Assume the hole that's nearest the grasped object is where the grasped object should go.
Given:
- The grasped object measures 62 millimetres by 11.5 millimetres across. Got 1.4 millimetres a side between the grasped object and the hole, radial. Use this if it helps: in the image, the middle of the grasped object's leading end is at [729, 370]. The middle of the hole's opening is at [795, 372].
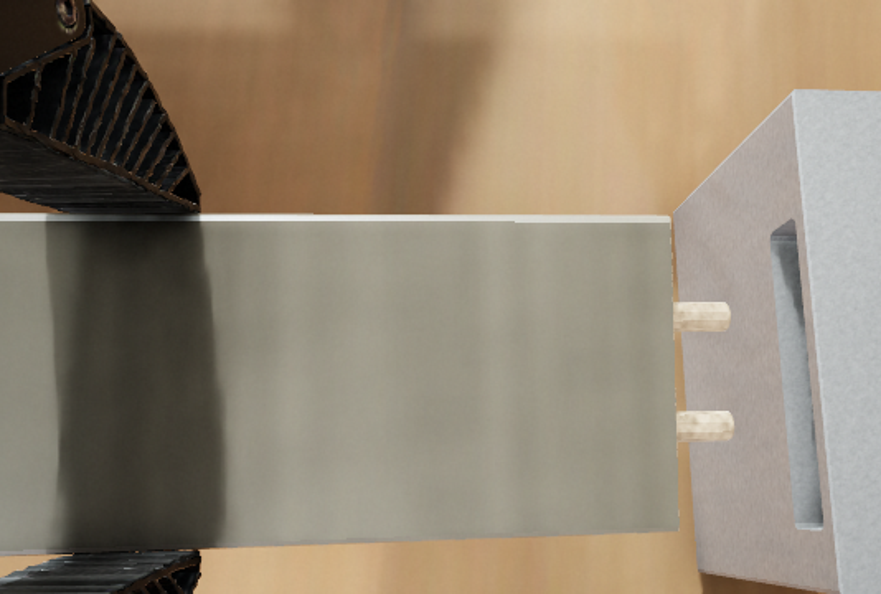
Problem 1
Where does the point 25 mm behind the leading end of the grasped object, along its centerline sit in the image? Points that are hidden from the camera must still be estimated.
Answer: [607, 372]

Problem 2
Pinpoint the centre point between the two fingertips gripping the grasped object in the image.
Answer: [147, 379]

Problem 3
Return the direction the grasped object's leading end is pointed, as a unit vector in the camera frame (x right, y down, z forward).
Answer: [0.99, -0.01, 0.12]

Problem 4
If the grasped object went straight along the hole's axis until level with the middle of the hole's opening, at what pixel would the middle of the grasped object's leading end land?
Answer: [809, 369]

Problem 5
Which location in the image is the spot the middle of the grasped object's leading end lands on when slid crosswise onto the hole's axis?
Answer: [717, 373]

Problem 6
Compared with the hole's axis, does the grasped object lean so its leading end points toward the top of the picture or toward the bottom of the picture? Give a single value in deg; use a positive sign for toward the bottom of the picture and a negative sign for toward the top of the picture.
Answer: 0

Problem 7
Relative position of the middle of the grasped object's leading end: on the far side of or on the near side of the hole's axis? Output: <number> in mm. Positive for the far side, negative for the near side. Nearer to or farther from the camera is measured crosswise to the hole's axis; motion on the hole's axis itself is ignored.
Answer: -7

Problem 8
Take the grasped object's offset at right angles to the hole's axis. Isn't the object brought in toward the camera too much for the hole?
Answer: Yes

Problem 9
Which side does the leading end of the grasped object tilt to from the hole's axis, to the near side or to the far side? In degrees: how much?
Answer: 0 deg

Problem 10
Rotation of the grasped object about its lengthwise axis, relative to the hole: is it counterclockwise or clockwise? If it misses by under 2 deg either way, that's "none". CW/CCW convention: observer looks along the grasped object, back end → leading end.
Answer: Clockwise
